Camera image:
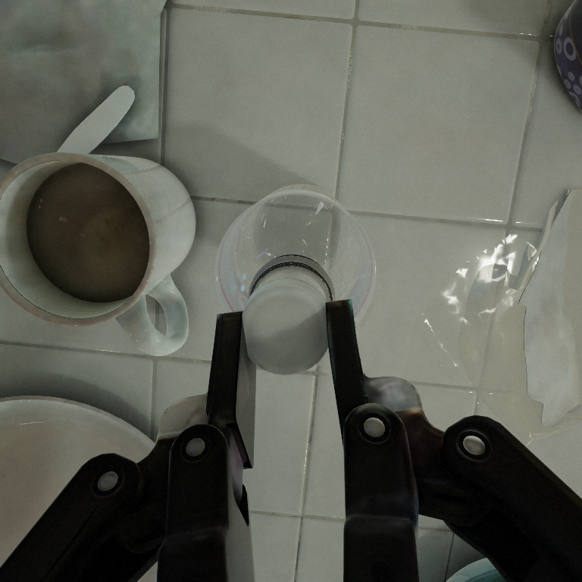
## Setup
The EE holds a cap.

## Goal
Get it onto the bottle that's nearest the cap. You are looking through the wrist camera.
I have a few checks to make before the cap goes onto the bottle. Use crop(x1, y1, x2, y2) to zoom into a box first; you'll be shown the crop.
crop(230, 220, 420, 410)
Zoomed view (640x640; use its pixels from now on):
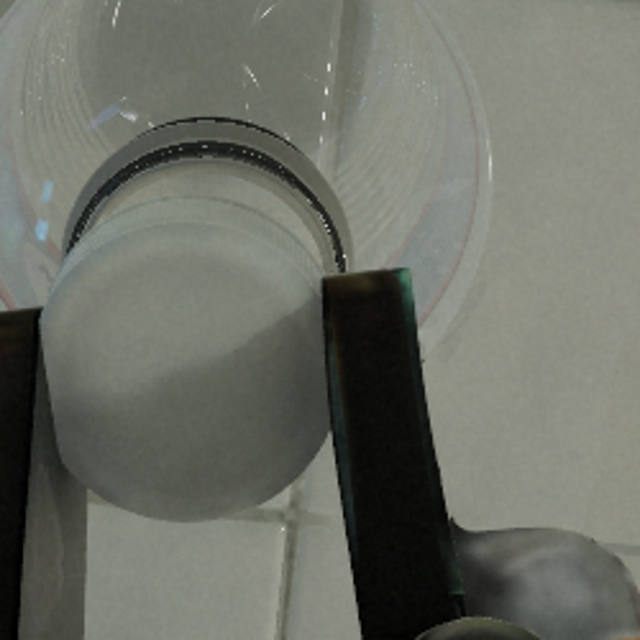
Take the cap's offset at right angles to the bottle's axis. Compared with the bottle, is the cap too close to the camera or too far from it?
Too far
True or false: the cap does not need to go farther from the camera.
True
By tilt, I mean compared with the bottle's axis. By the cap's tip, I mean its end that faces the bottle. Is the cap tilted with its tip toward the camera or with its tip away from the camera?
It's tilted 2° with its tip away from the camera.
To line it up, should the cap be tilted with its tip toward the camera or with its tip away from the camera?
Tilt it 2° with its tip toward the camera.
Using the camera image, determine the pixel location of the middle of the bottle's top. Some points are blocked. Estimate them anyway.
(203, 294)
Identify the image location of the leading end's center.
(191, 339)
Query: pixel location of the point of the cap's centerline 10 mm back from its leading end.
(186, 368)
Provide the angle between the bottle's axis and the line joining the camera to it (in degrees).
15°
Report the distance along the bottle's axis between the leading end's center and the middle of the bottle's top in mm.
Hard to tell when looking along the axis: roughly 0 to 10 mm. A look from the side would settle it.
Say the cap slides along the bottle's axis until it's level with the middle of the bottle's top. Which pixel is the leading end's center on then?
(193, 326)
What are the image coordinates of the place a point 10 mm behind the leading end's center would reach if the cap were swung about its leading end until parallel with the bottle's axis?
(186, 372)
